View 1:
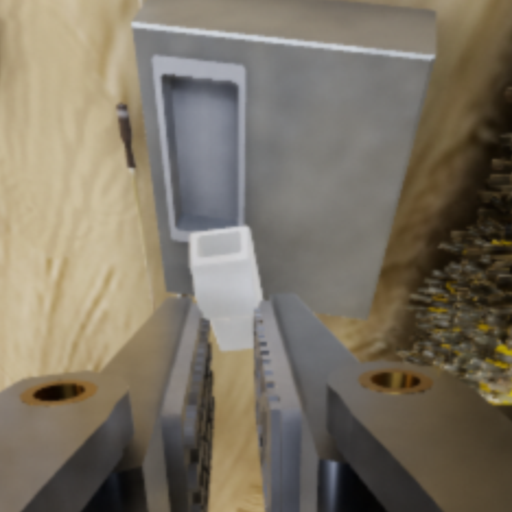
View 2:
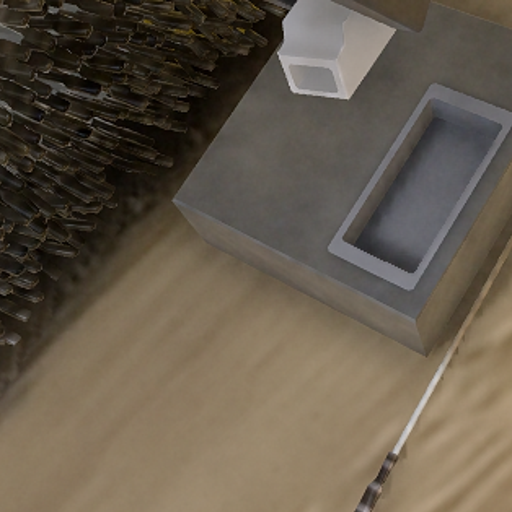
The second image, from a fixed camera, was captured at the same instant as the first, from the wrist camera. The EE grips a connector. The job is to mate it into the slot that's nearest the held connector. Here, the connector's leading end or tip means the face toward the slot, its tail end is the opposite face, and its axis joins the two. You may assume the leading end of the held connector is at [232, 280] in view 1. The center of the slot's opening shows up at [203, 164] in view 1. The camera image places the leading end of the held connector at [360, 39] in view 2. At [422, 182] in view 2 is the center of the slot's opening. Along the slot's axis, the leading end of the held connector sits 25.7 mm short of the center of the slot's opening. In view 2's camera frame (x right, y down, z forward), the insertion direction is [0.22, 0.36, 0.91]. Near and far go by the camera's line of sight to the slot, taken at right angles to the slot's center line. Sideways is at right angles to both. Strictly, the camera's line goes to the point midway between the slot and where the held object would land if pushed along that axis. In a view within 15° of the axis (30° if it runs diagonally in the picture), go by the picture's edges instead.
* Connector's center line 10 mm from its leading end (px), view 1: [234, 326]
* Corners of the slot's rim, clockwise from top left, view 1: [160, 73], [238, 82], [237, 238], [175, 229]
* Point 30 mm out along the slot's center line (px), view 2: [399, 78]
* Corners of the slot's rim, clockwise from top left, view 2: [431, 96], [504, 125], [413, 274], [340, 239]
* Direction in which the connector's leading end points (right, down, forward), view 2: [0.27, 0.62, 0.74]
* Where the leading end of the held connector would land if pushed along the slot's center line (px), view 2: [385, 131]
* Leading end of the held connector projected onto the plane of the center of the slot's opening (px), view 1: [255, 200]
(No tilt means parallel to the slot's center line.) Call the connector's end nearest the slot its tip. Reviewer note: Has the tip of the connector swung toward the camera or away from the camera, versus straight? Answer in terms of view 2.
The tip has swung 18° toward the camera.
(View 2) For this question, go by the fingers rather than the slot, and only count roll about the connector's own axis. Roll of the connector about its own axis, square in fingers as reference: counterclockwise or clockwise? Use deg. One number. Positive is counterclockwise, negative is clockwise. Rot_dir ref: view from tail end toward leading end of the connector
8
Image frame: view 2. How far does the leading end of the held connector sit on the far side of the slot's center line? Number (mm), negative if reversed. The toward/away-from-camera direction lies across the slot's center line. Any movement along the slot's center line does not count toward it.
11.8
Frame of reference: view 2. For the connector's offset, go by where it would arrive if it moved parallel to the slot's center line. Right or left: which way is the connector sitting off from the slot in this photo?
left
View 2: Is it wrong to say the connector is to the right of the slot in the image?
Yes
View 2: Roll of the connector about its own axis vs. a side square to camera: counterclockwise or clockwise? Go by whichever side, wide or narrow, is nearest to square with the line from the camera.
Clockwise
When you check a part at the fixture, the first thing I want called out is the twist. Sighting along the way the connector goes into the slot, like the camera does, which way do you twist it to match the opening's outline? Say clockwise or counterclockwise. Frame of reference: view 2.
clockwise
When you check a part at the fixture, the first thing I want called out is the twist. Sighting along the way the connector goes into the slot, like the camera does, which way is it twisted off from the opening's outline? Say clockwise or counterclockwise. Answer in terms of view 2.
counterclockwise
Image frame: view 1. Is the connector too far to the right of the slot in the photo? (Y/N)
Y
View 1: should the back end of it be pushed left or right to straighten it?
left
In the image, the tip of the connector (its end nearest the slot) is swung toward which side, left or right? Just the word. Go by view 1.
left
